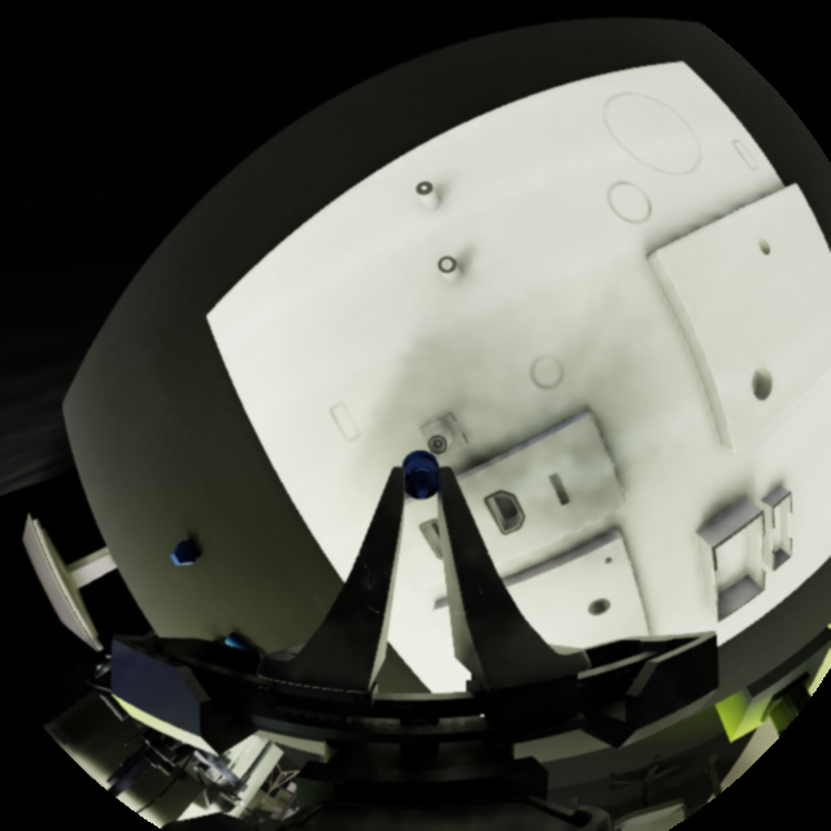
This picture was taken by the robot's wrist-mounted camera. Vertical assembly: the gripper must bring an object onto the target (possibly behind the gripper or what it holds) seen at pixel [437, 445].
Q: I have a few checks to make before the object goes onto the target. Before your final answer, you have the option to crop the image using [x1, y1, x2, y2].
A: [350, 410, 480, 540]
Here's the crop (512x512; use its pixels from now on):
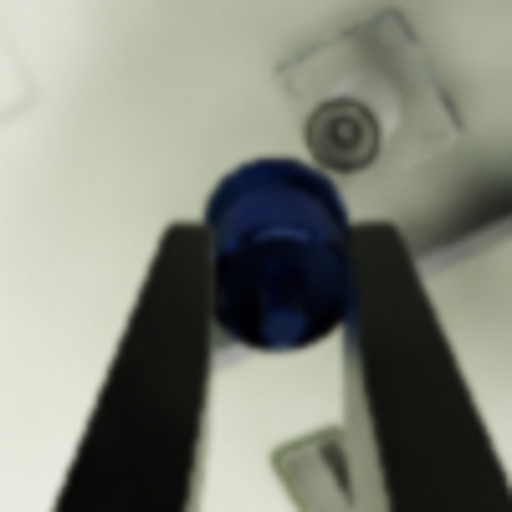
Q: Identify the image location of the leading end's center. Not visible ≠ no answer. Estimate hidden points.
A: (275, 221)
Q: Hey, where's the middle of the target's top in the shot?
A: (342, 137)
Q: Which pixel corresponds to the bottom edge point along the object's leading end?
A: (274, 285)
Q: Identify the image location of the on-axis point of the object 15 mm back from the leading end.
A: (280, 292)
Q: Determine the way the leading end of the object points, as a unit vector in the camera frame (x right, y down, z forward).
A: [-0.02, -0.28, 0.96]
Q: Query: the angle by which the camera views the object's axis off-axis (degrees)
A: 25
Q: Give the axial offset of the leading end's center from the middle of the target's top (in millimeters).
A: 15.1
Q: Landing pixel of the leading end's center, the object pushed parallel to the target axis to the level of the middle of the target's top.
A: (306, 181)
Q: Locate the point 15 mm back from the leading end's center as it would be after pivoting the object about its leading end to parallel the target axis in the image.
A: (236, 271)
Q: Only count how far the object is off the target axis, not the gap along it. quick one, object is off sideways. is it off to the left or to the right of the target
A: to the left
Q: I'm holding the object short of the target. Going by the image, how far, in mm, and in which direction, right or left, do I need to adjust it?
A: 3.9 mm, right
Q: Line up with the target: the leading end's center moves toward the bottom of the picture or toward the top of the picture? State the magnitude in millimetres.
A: 5.2 mm up
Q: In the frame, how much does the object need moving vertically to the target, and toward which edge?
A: 5.2 mm, toward the top edge
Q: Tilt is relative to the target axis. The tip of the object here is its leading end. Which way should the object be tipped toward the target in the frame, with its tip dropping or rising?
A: dropping
